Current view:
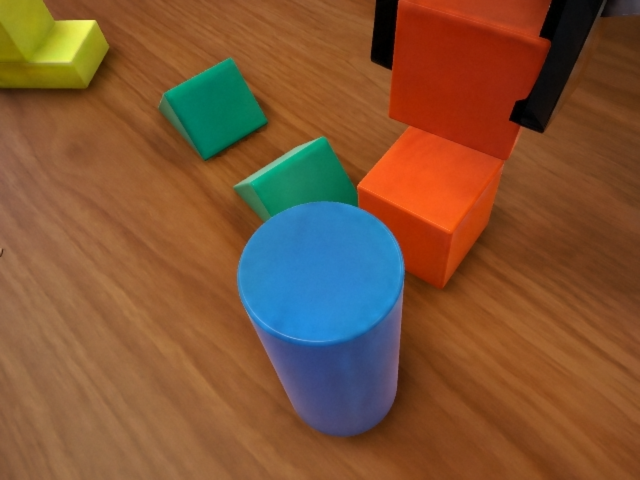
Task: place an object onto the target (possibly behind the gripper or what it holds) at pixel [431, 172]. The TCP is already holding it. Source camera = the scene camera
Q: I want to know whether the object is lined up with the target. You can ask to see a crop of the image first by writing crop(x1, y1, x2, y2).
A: crop(220, 0, 610, 390)
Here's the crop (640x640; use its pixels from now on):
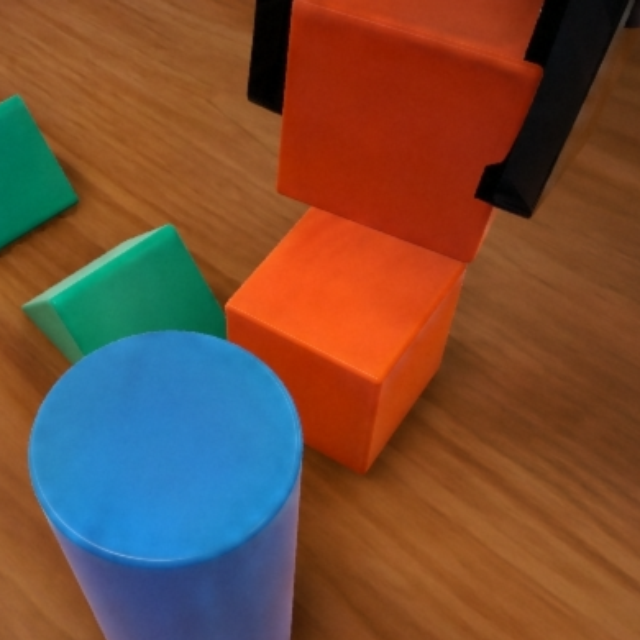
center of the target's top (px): (346, 282)
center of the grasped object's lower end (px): (409, 164)
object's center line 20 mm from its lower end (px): (441, 40)
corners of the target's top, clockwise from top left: (317, 196), (471, 260), (381, 384), (221, 304)
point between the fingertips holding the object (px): (412, 127)
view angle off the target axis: 41°
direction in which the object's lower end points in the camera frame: [0.04, 0.55, 0.84]
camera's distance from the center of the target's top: 14.5 cm
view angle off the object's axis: 49°
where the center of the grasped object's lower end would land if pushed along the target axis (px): (390, 269)
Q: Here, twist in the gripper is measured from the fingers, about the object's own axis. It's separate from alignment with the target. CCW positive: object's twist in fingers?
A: +5°
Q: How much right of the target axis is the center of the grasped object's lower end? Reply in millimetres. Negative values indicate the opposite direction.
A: 6.8
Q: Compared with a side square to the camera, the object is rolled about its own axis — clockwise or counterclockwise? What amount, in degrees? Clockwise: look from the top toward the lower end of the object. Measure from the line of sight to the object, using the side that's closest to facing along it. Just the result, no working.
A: clockwise, 12°
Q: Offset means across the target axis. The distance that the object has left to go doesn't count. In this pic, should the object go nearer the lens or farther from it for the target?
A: Nearer
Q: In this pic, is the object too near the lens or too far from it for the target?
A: Too far
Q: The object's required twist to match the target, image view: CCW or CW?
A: CW
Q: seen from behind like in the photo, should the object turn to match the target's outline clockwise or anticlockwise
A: clockwise
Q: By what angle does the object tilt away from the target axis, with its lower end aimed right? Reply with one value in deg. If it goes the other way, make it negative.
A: -4
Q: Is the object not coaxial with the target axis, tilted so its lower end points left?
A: yes
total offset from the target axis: 7.9 mm
